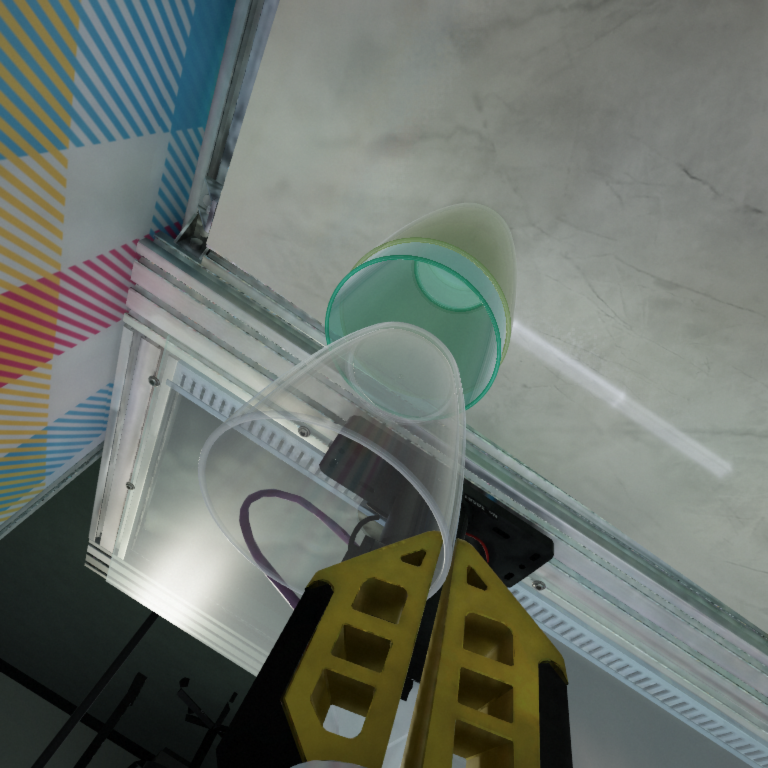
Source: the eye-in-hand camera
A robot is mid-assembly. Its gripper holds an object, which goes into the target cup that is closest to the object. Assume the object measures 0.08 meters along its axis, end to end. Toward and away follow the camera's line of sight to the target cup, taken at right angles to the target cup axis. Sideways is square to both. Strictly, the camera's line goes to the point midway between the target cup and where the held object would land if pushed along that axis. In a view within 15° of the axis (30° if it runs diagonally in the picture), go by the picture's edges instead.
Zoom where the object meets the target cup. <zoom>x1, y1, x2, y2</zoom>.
<zoom>150, 170, 620, 640</zoom>
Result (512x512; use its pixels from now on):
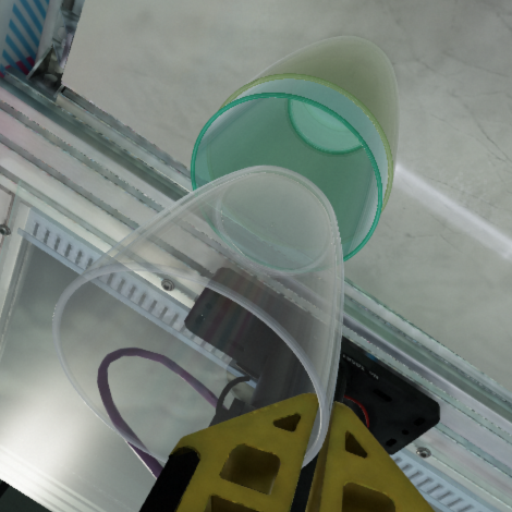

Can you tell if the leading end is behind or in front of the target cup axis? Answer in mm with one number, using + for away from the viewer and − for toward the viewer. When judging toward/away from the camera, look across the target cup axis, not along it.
3.6

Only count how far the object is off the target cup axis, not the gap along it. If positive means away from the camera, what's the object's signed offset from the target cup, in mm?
+3.6 mm

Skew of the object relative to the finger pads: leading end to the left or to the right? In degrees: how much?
right, 2.2°

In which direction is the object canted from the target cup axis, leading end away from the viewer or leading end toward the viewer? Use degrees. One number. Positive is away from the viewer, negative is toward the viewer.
-0.5

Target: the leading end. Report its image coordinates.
(274, 222)

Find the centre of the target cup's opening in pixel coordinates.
(281, 190)

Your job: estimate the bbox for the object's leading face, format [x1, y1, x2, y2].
[214, 163, 338, 275]

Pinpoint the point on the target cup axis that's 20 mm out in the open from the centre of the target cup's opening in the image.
(265, 216)

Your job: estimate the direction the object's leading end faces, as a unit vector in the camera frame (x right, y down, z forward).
[0.32, -0.53, 0.78]

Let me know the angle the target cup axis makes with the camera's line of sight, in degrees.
32.5°

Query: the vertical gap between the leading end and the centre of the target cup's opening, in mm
15.5 mm

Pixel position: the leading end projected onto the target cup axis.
(269, 210)

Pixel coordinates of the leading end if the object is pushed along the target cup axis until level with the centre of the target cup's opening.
(286, 202)

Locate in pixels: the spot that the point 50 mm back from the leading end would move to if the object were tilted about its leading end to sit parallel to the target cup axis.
(225, 308)
